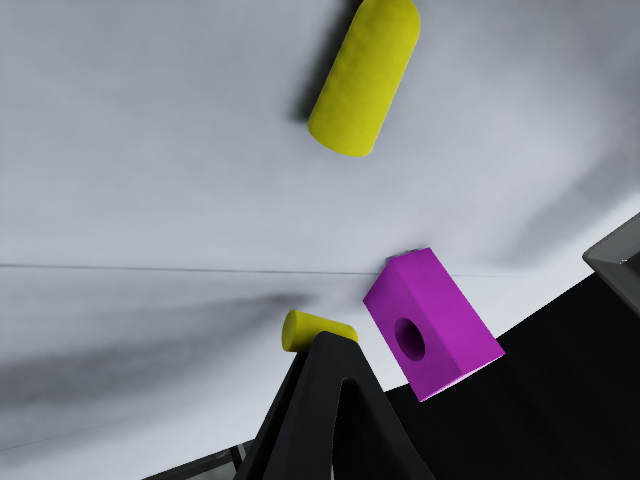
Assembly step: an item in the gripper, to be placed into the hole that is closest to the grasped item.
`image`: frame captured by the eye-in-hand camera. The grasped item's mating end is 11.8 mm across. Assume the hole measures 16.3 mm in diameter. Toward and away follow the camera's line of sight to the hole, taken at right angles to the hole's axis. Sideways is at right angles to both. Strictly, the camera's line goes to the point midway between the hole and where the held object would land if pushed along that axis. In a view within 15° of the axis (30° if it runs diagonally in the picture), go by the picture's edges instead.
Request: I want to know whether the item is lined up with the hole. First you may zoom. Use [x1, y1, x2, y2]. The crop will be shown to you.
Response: [220, 200, 460, 440]
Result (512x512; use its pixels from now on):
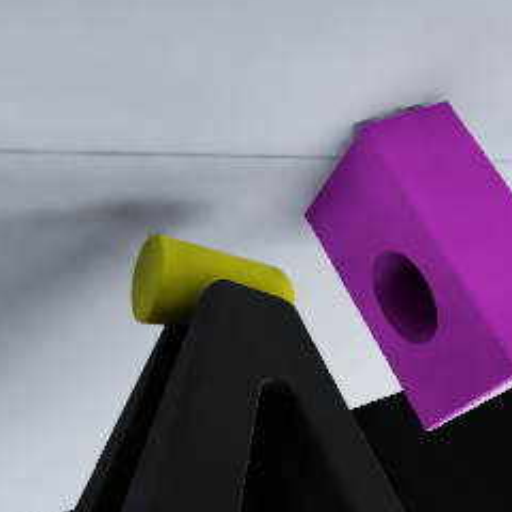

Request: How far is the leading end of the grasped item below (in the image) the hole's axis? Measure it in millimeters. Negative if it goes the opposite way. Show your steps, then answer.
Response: Leading end at [290, 303], hole at [403, 297]
Gap along the axis ≈ 21.2 mm
Pushed straight in, it lands at [394, 261]
Its miss has a component of 36.0 px up in the image
Scale that way ≈ 6.19 px/mm
Offset = 36.0 / 6.19 = 5.8 mm
Answer: -5.8

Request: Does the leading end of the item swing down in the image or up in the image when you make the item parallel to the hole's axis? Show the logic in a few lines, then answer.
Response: Leading end at [290, 303]
20 mm back along its center line: [174, 282]
If it were straight, that would be at [177, 348]
The difference has a component of 61.8 px up in the image
At about 6.95 px/mm, that's 61.8 / 6.95 = 8.9 mm
Its rear end leans asin(8.9 / 20) = 26° that way, so its leading end points down in the image
Answer: Up
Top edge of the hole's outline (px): [382, 251]
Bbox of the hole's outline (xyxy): [372, 250, 437, 344]
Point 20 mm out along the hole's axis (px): [305, 338]
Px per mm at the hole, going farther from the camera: 3.3
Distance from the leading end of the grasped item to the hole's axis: 6.2 mm
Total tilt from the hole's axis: 27 degrees
